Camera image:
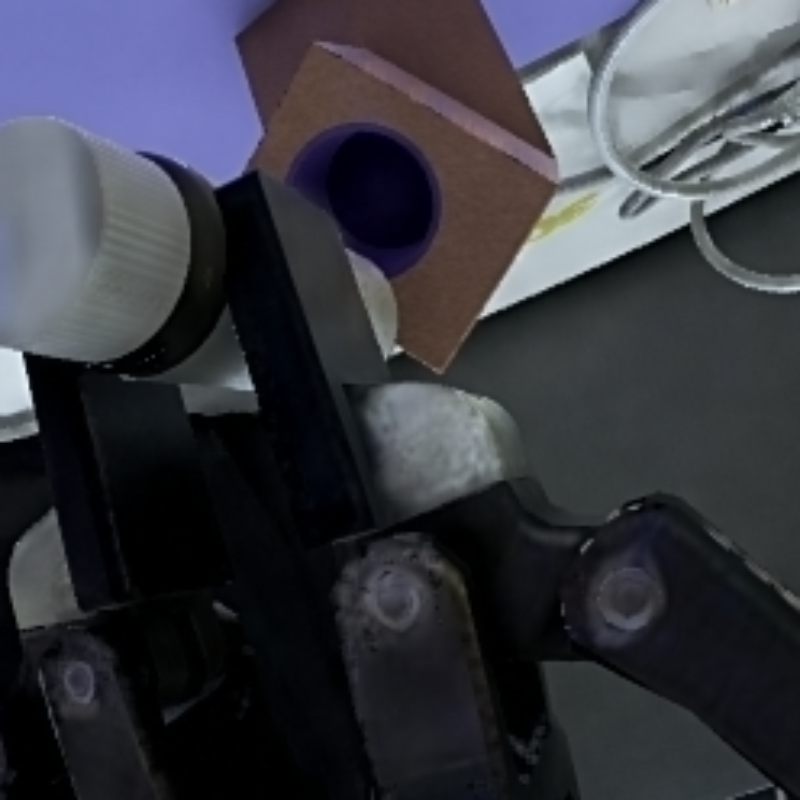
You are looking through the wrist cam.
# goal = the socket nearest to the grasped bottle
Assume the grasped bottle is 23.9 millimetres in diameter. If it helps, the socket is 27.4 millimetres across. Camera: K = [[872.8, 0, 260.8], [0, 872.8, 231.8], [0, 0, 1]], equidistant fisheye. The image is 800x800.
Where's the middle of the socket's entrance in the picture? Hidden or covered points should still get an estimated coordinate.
[360, 204]

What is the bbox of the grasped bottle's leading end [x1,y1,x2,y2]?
[269, 254, 401, 394]

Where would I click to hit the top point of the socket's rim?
[361, 130]

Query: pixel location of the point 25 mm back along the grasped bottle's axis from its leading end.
[268, 304]

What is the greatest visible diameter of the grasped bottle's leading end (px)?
142 px

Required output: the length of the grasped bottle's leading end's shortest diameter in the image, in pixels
130 px

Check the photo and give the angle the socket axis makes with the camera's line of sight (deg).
15°

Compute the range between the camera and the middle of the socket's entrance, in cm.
16.4 cm

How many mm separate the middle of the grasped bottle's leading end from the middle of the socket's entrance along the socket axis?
Unclear when looking along the axis: roughly 14 to 31 mm. A look from the side would help.

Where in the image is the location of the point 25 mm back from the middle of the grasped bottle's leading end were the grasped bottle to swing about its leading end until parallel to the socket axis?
[288, 371]

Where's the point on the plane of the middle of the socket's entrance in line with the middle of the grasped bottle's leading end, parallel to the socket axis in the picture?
[364, 289]

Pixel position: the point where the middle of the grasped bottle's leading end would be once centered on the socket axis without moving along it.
[327, 224]

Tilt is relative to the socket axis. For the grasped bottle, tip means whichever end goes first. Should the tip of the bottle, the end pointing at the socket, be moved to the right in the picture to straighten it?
No

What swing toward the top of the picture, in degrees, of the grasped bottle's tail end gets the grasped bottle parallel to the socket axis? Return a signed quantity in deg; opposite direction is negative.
-21

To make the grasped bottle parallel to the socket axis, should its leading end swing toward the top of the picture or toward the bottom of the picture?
Up

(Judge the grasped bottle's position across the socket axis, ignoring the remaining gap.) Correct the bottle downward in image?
No

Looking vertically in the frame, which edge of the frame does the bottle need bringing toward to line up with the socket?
The top edge
